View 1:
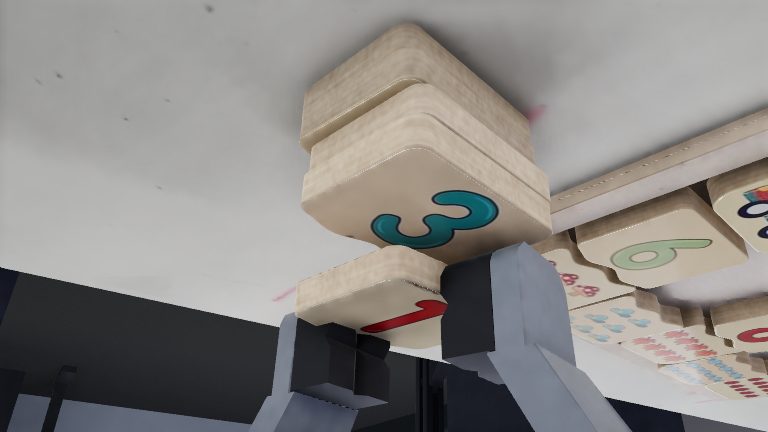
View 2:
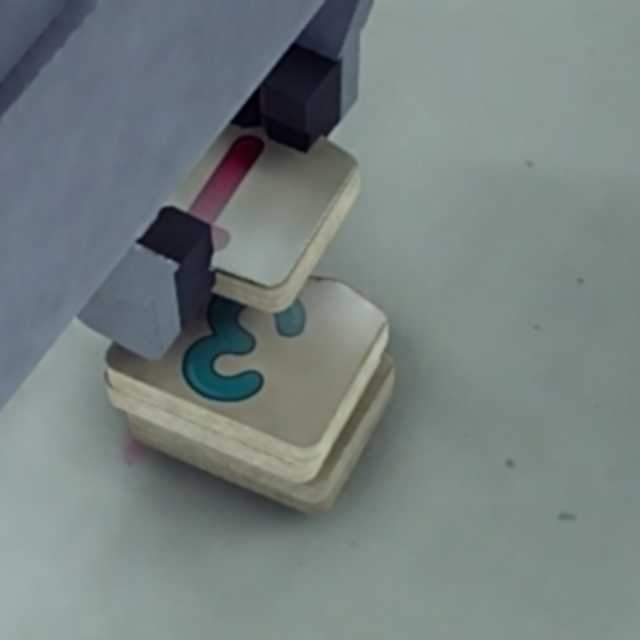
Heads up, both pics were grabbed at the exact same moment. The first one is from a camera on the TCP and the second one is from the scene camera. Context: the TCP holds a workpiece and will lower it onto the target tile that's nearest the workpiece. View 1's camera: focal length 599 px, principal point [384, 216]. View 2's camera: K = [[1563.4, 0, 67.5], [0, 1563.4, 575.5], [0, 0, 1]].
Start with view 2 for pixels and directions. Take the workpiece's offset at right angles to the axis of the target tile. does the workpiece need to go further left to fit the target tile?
no

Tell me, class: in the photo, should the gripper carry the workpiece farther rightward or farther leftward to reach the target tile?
It should carry it farther rightward.

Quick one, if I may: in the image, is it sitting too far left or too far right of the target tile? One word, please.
left

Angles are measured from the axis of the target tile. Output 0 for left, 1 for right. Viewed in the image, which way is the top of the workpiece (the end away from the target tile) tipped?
0

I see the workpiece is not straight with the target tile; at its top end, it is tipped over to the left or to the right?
It is tipped to the left.

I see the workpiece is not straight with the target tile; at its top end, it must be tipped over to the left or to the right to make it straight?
It must be tipped to the right.

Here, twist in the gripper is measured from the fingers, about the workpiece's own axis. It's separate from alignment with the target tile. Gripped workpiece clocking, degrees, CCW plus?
+5°

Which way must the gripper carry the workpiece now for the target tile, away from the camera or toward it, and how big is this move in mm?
Toward the camera, 20 mm.

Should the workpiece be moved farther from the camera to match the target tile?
No
